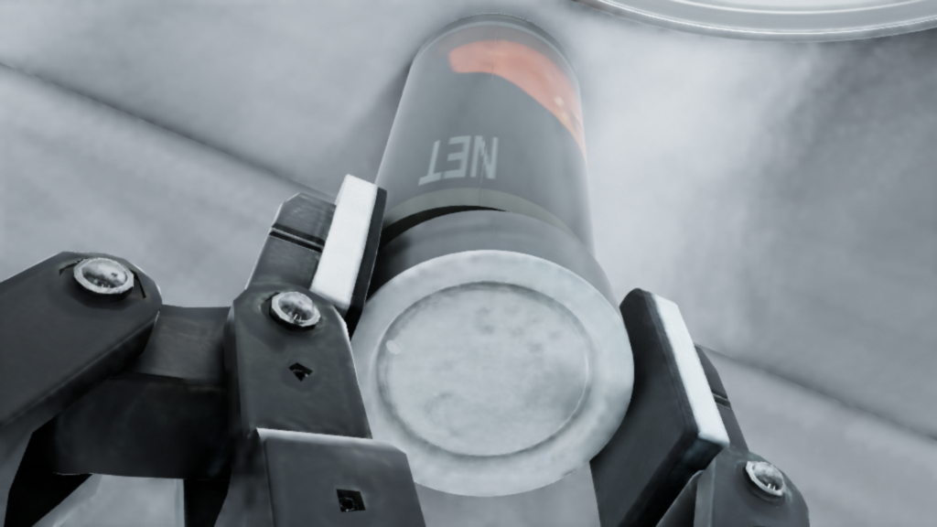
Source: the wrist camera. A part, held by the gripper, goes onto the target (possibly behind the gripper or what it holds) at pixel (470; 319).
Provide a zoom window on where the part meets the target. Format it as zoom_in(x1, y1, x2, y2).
zoom_in(230, 50, 700, 520)
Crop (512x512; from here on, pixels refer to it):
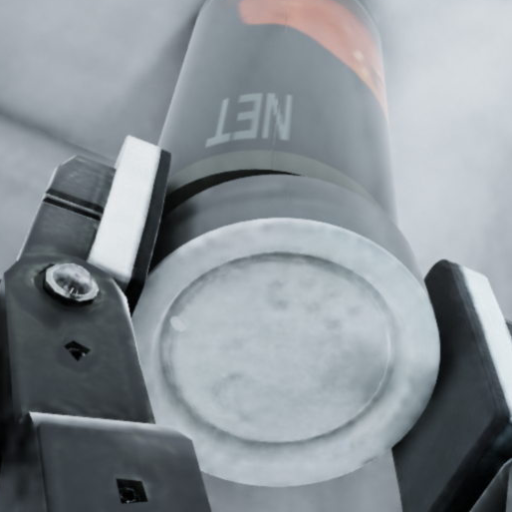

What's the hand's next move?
Tilt the part's rear end 4.5 degrees left and 5.0 degrees away from the camera, pivoting on its leading end. Shift the part 2 mm left and 2 mm away from the camera. Then slide it straight on.
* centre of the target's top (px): (261, 293)
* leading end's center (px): (275, 309)
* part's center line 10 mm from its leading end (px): (277, 351)
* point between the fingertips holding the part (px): (281, 250)
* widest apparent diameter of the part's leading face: 297 px
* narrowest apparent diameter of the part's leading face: 250 px
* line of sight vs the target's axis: 36.7 degrees
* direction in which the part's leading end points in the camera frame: [-0.01, -0.48, 0.88]
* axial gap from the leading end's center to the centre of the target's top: 6 mm
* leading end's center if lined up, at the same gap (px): (258, 318)
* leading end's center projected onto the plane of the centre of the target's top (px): (278, 284)
